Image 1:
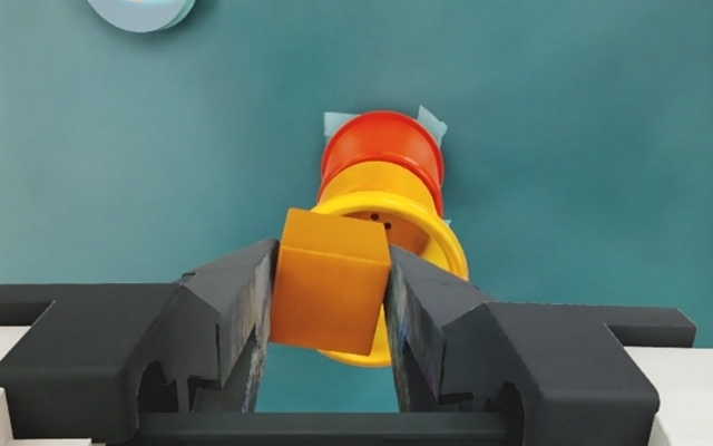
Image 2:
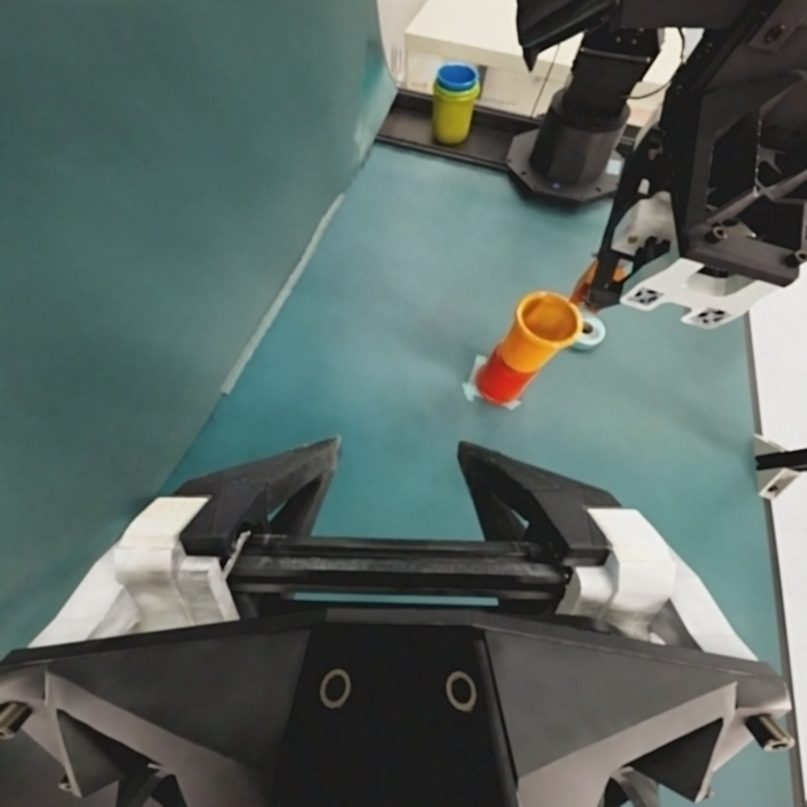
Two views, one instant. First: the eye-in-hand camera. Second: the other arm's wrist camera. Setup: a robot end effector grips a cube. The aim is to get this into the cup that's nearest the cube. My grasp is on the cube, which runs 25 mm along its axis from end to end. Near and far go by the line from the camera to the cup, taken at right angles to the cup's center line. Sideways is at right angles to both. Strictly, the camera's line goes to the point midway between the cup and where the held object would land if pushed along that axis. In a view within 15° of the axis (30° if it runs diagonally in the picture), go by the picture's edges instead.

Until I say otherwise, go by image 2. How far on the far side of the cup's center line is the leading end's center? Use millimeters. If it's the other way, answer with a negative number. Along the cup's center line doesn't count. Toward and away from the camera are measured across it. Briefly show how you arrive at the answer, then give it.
Image 2: leading end at [586, 297], cup at [549, 317]
Image 1: leading end at [329, 258], cup at [370, 288]
Let g be the gap along the axis, d the offset away from image 2's camera, and s the offset to the right in image 2
s ≈ 14.0 mm
In image 2 it looks 26.9 mm out along the axis: 0.71 g + 0.7 d - 0.02 s = 26.9
In image 1 it looks -11.5 mm across the axis (right is positive): -0.94 d + 0.33 s = -11.5
Solving: g = 21.4 mm, d = 17.1 mm
So: 17.1
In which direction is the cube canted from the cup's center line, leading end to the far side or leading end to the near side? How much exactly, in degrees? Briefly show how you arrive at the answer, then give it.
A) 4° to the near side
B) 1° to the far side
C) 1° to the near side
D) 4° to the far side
If it were straight, the cube would be seen about 50° from end-on
It's seen about 46° from end-on
Its rear end leans 50 - 46 = 4° to the near side, so its leading end points to the far side
So: D
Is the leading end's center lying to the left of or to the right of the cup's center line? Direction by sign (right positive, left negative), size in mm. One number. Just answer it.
14.0
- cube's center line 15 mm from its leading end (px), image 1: [327, 284]
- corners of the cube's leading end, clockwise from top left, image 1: [289, 206], [384, 222], [366, 305], [276, 291]
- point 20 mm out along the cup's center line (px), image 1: [367, 321]
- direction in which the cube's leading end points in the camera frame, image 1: [-0.02, -0.36, 0.93]
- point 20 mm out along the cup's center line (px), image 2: [560, 301]
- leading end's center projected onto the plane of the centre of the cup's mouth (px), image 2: [572, 314]
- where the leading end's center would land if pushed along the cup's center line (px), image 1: [336, 228]
